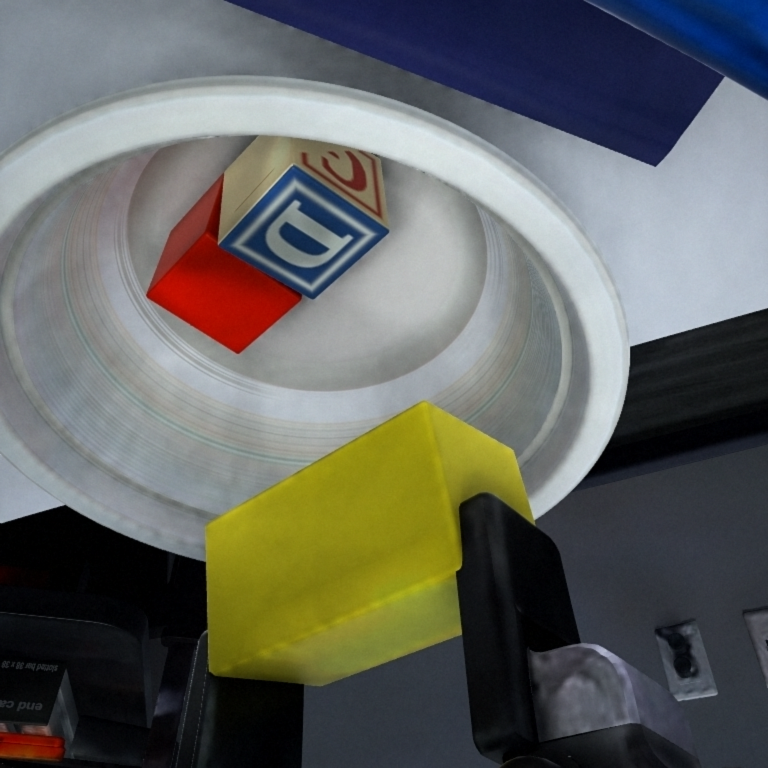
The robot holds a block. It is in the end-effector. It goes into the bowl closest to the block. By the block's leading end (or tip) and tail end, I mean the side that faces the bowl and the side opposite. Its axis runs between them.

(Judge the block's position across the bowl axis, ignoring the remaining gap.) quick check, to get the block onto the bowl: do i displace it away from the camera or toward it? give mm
away from the camera, 16.8 mm
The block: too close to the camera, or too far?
Too close
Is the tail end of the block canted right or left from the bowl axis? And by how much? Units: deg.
11° right
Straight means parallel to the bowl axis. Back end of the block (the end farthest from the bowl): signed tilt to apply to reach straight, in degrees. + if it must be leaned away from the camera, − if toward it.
-8°
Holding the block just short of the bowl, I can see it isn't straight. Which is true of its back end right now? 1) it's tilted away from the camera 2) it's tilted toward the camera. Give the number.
1
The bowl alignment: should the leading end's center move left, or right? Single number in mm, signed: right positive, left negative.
-16.3
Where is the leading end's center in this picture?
[356, 486]
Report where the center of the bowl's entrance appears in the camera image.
[286, 410]
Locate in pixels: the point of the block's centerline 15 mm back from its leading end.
[367, 561]
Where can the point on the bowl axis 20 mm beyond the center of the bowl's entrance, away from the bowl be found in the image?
[276, 479]
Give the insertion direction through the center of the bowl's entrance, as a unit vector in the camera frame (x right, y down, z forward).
[0.02, -0.72, 0.69]
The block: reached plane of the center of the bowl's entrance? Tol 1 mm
No
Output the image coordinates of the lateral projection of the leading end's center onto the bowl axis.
[268, 526]
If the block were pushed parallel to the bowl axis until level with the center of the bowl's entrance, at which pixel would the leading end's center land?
[362, 368]
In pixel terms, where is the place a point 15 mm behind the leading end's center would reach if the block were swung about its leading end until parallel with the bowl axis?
[352, 555]
